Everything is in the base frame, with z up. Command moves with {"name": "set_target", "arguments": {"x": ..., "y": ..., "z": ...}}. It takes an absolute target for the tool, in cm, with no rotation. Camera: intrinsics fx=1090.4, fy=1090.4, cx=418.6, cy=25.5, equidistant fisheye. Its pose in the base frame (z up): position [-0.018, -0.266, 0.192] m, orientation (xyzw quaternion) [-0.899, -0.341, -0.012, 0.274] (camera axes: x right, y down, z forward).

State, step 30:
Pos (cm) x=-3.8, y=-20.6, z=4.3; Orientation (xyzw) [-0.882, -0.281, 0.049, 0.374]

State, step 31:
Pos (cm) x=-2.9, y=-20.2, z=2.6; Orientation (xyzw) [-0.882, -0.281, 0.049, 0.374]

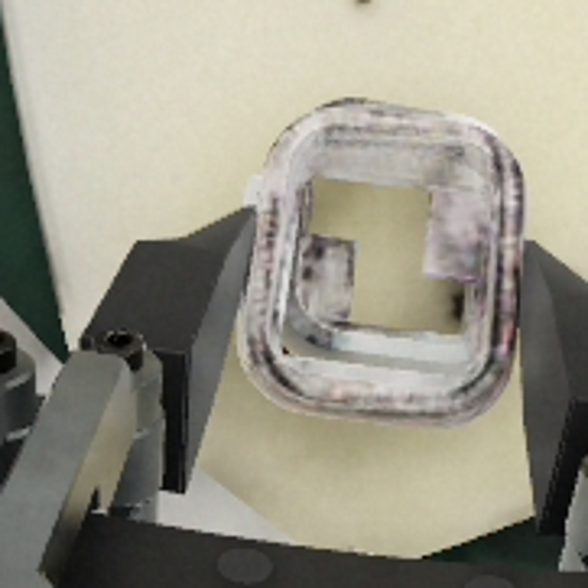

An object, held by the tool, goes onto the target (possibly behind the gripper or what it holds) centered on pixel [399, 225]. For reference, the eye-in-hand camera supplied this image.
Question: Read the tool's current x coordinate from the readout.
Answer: -2.9
